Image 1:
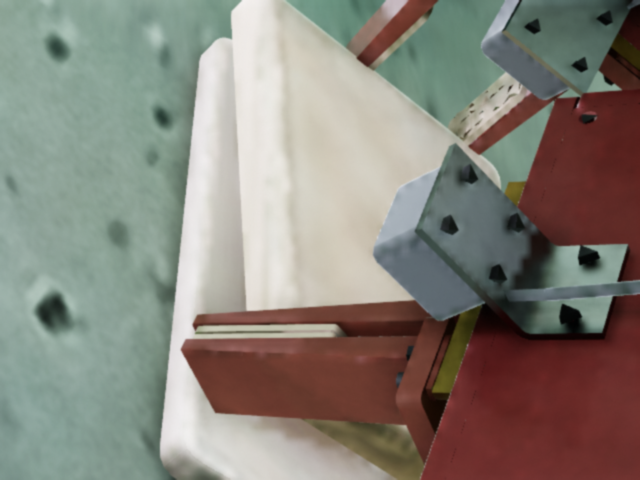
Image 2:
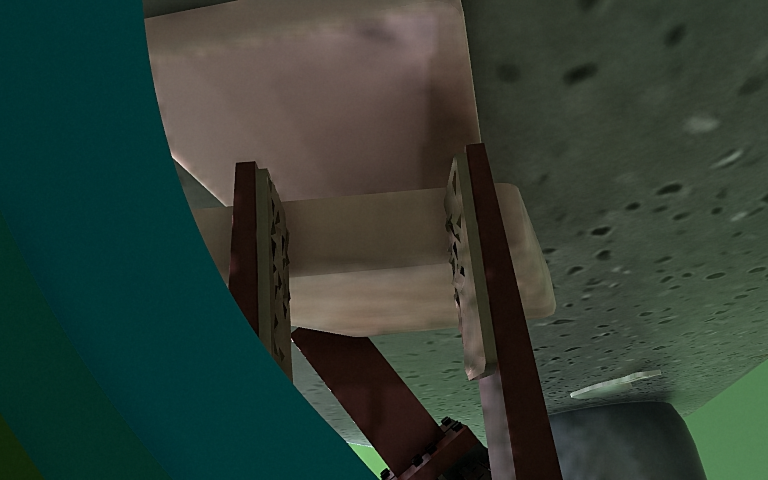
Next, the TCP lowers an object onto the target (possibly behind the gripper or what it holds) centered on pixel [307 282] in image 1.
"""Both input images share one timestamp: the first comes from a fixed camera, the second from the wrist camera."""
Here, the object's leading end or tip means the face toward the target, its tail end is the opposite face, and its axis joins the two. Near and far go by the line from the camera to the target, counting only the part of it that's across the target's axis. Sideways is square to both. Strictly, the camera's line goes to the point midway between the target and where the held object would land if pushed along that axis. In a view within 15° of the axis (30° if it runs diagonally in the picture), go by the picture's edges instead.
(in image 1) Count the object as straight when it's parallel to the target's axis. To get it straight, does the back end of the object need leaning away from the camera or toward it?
Away from the camera
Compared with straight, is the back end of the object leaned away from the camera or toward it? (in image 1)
Toward the camera
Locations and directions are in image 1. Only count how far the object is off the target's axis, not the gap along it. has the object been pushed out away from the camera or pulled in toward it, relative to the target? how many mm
pushed out away from the camera, 1.9 mm
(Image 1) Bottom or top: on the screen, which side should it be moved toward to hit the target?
top
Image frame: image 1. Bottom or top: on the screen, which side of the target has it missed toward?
bottom
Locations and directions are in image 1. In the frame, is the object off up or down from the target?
down
